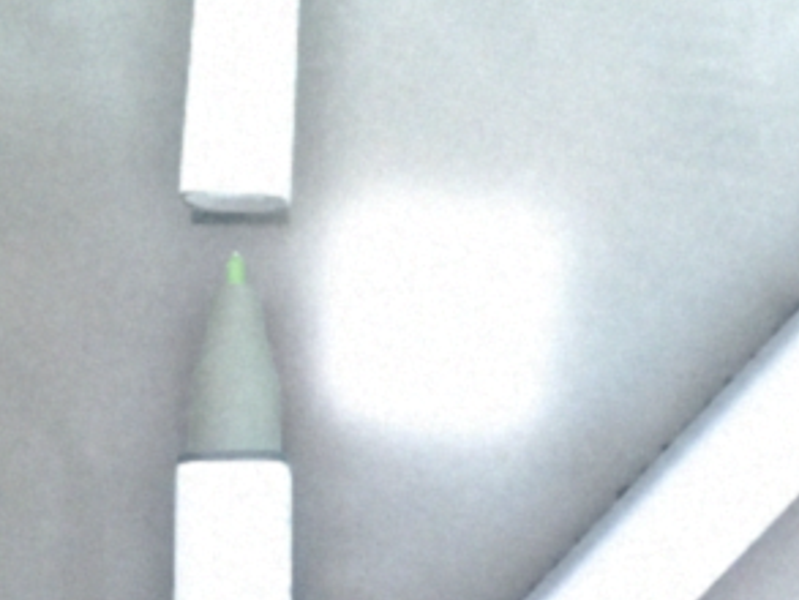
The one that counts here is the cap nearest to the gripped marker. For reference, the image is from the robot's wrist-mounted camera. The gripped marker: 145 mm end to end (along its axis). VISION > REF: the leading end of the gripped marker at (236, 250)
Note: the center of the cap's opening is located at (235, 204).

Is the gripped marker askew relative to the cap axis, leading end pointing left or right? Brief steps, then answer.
Leading end at (236, 250)
30 mm back along its center line: (235, 466)
If it were straight, that would be at (222, 471)
The difference has a component of 11.4 px right
At about 7.52 px/mm, that's 11.4 / 7.52 = 1.5 mm
Its rear end leans asin(1.5 / 30) = 3° that way, so its leading end points left
=> left

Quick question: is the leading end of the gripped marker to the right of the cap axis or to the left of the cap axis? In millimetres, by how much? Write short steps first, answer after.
Leading end at (236, 250), cap at (235, 204)
Gap along the axis ≈ 6.2 mm
Pushed straight in, it lands at (238, 204)
Its miss has a component of 3.4 px right
Scale that way ≈ 7.42 px/mm
Offset = 3.4 / 7.42 = 0.5 mm
=> right, 0.5 mm

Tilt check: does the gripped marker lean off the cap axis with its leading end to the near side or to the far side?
far side
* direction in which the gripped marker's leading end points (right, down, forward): [0.00, -0.98, 0.22]
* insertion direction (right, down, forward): [0.06, -1.00, -0.05]
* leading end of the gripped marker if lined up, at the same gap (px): (232, 250)
